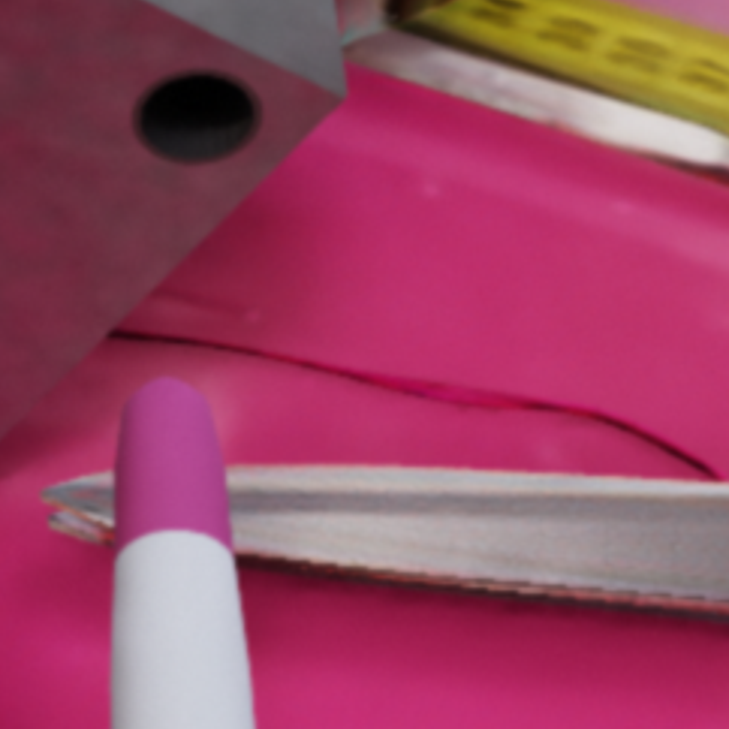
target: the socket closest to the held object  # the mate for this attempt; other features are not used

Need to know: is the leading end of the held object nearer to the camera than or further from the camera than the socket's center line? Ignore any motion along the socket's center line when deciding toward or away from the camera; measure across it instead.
Nearer
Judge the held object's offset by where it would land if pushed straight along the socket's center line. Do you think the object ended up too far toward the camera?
Yes
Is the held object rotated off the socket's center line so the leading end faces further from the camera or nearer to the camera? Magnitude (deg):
7° further
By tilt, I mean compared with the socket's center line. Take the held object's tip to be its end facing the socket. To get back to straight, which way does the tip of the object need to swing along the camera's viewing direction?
Toward the camera
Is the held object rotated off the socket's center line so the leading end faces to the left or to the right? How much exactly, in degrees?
1° left
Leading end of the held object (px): (165, 395)
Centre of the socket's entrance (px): (196, 118)
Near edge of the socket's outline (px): (195, 75)
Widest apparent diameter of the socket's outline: 115 px
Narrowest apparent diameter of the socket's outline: 83 px
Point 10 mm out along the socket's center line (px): (201, 198)
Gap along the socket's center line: 33 mm
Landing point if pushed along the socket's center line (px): (155, 105)
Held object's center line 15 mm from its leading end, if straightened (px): (170, 561)
